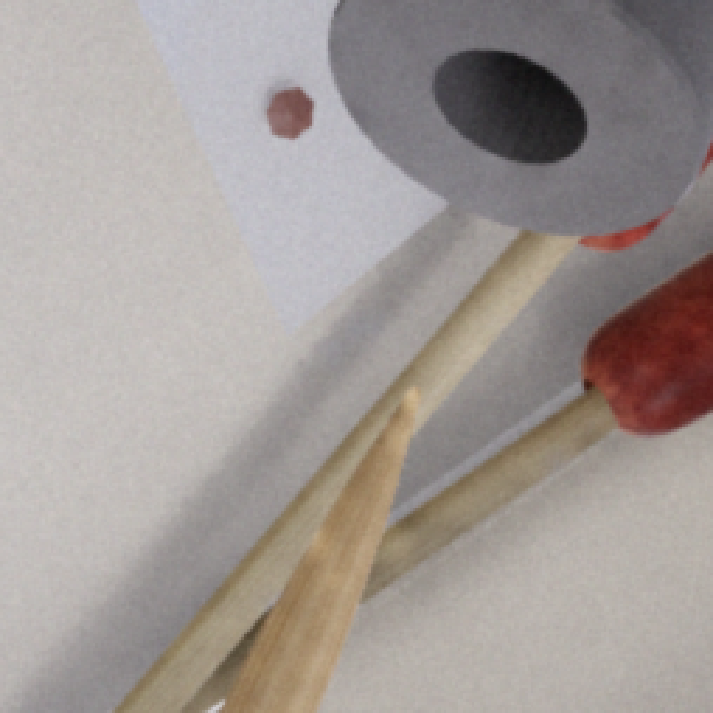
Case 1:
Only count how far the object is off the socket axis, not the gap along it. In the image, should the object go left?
Yes

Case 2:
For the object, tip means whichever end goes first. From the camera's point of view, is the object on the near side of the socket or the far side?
The far side.

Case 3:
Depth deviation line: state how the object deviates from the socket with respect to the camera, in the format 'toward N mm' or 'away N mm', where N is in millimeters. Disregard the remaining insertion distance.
away 4.6 mm
